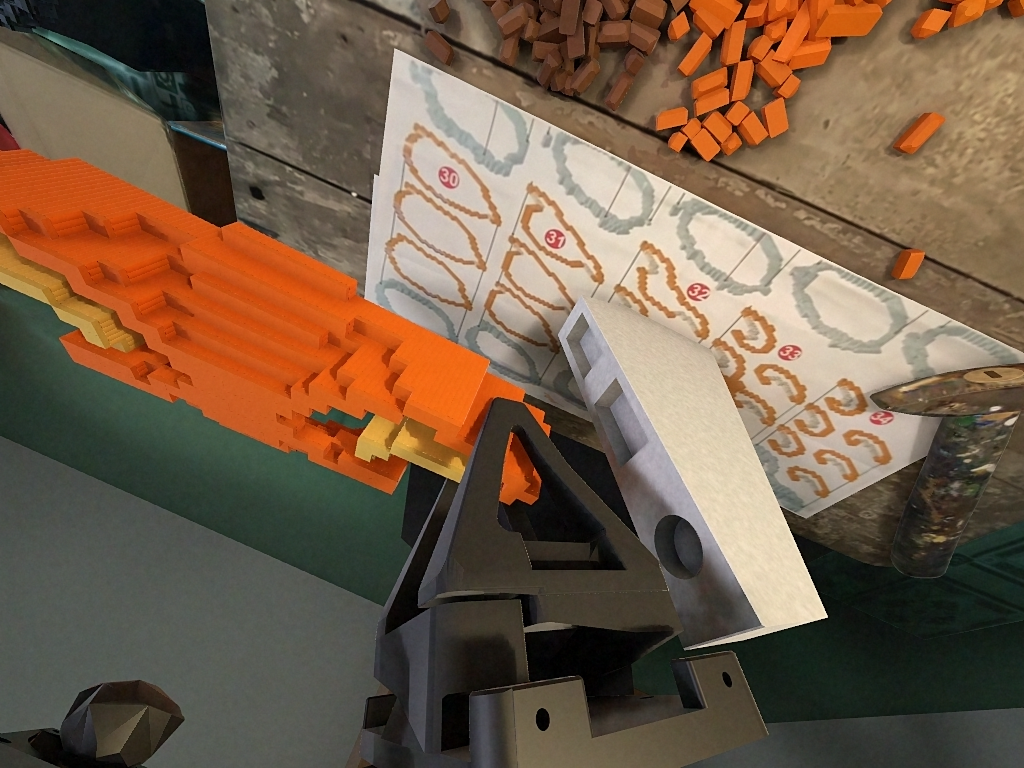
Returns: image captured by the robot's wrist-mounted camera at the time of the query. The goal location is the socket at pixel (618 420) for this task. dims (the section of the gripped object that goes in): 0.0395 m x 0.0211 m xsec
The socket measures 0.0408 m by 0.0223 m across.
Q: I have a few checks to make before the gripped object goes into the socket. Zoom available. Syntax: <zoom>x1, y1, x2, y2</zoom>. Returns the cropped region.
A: <zoom>120, 138, 750, 768</zoom>
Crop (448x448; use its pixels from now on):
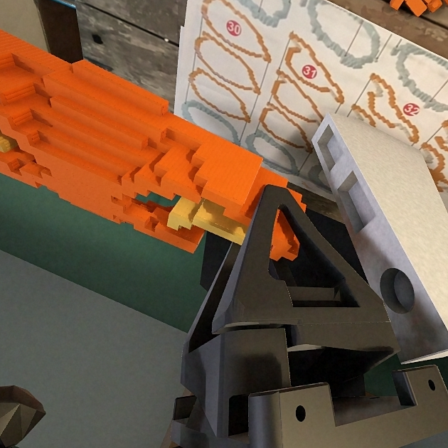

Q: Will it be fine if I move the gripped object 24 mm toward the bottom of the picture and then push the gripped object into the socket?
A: Not yet. That move goes the wrong way. Swing the gripped object's back end 18° toward the bottom of the picture and 12° toward the viewer, pivoting on its leading end. Turn it 4° anticlockwise, as seen from its back end. Move the gripped object 24 mm toward the top of the picture. Then guide it straight in.

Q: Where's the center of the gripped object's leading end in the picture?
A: (300, 230)

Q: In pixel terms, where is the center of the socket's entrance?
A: (354, 201)

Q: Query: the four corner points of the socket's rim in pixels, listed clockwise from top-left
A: (352, 170), (376, 215), (356, 234), (337, 189)

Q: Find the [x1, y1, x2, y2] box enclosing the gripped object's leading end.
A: [292, 204, 306, 261]

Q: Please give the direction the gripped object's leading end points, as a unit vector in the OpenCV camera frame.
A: [0.89, 0.43, 0.12]

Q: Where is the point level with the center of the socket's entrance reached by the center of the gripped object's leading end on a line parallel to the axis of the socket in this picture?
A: (351, 235)
